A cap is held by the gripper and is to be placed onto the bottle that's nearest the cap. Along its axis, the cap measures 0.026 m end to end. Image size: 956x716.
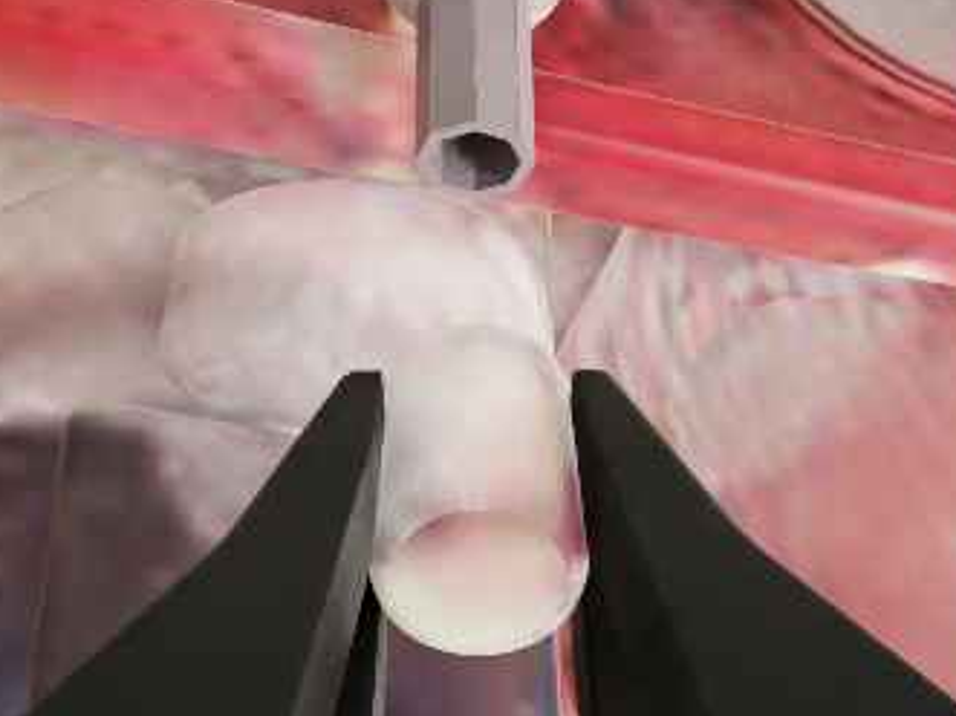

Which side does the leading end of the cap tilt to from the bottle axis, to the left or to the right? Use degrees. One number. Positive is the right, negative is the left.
0.7

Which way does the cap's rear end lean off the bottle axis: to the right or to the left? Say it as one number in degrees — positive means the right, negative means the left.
-0.7

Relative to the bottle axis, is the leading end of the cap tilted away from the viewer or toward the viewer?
Away

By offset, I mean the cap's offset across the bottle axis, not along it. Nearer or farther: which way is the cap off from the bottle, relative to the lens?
Nearer

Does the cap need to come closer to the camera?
No.

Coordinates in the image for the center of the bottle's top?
(475, 162)

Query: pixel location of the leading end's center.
(480, 398)

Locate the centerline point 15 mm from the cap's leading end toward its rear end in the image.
(479, 495)

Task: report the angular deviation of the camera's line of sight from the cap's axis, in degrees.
32.1 degrees

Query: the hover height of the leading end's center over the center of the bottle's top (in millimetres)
31.9 mm

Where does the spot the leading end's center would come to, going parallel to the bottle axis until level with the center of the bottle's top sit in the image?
(477, 130)

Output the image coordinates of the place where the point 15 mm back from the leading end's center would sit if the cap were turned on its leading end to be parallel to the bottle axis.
(482, 548)
